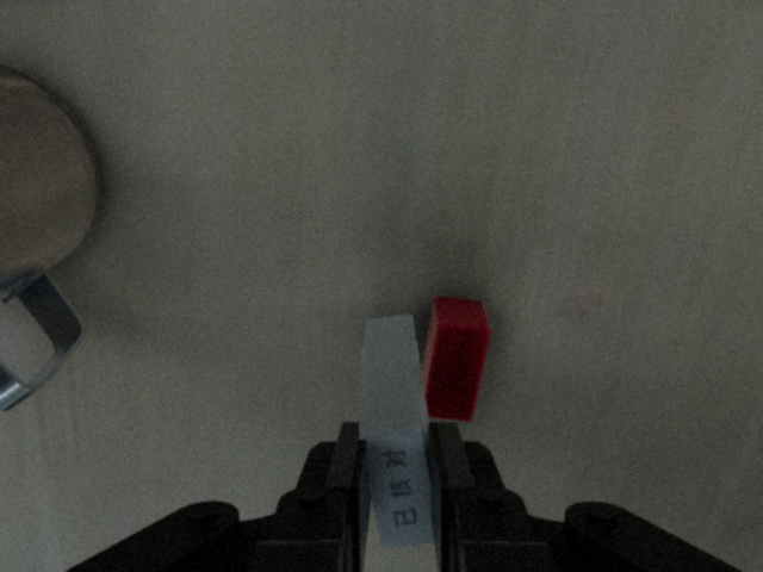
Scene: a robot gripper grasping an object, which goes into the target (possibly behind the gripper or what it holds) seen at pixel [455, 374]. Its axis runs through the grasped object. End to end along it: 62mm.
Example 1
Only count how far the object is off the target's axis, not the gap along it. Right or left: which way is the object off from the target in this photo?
It's off to the left.

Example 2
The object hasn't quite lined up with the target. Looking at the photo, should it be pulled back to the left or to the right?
It should be pulled back to the right.

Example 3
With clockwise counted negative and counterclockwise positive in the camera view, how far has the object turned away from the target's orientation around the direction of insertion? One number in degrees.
+16°

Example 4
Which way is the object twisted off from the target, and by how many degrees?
Counterclockwise, 16°

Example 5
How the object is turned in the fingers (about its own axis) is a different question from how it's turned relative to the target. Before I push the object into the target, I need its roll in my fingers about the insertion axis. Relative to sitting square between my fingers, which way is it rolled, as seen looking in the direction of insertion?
Counterclockwise

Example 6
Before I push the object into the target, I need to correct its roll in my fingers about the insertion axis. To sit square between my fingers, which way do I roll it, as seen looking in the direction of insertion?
Clockwise

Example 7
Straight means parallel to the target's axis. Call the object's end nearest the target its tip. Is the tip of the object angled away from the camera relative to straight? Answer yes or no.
yes

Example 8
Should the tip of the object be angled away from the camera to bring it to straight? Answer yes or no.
no

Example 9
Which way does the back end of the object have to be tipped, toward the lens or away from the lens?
Away from the lens

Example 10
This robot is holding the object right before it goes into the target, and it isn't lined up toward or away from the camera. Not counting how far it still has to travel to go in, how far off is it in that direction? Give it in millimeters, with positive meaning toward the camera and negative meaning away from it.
+7.6 mm
